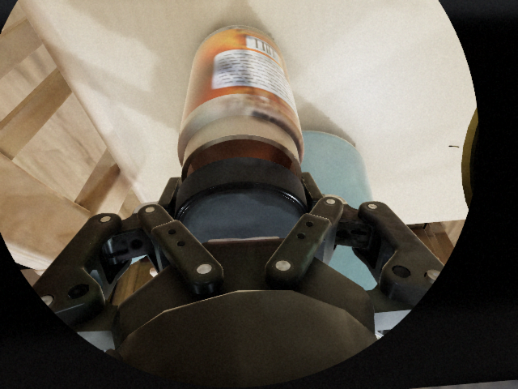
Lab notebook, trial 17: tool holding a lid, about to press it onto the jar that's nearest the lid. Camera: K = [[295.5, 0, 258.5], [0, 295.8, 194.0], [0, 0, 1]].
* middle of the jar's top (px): (242, 182)
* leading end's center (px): (241, 203)
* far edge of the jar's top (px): (243, 217)
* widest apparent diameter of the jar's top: 121 px
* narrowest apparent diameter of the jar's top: 83 px
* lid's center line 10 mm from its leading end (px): (242, 217)
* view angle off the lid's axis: 51 degrees
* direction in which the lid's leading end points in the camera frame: [-0.07, -0.76, 0.64]
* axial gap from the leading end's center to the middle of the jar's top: 3.1 mm
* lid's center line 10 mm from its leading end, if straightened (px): (242, 217)
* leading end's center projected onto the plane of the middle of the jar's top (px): (241, 199)

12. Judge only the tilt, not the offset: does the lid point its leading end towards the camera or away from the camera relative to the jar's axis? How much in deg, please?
0 degrees

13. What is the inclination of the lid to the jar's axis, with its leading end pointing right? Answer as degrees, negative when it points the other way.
-1

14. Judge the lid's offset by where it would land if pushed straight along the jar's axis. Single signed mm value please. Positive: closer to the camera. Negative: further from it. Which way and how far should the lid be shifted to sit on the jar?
15.0

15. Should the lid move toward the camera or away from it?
toward
